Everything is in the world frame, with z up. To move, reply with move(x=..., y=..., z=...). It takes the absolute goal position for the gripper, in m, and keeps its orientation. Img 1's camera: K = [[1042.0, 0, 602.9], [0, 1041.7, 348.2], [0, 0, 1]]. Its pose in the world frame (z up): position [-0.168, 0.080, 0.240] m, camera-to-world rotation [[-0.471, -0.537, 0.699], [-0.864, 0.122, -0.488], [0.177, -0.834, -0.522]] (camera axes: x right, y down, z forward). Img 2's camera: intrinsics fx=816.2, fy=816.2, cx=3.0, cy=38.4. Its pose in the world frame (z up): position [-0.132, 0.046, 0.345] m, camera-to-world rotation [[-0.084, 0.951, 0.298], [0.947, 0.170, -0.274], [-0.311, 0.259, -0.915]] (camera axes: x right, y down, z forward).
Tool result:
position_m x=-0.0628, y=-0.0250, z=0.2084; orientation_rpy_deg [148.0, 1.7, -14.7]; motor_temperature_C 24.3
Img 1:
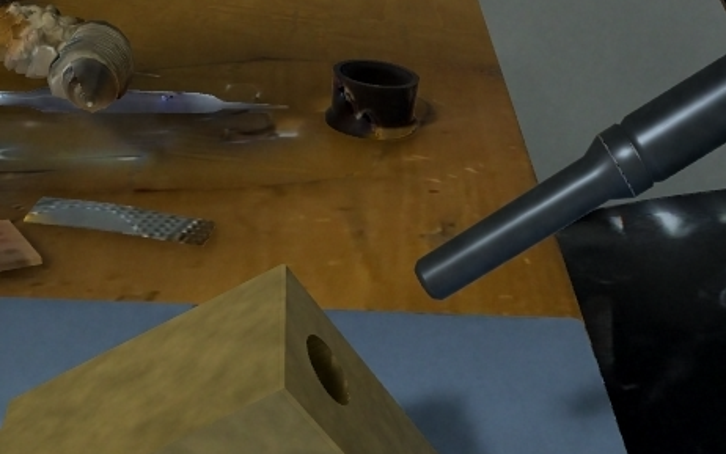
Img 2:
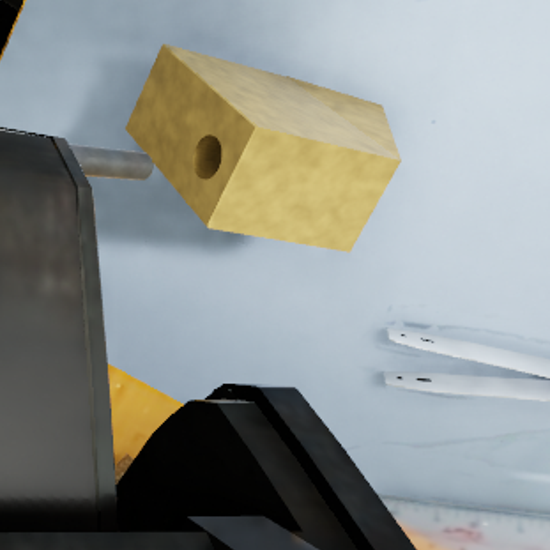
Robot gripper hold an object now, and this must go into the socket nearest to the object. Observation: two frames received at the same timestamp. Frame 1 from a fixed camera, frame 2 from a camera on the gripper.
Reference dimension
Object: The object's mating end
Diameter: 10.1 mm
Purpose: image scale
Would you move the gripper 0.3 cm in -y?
move(x=-0.0628, y=-0.0280, z=0.2084)
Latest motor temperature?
24.3 C
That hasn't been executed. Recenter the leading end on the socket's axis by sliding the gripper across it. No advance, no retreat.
move(x=-0.0672, y=-0.0256, z=0.2056)
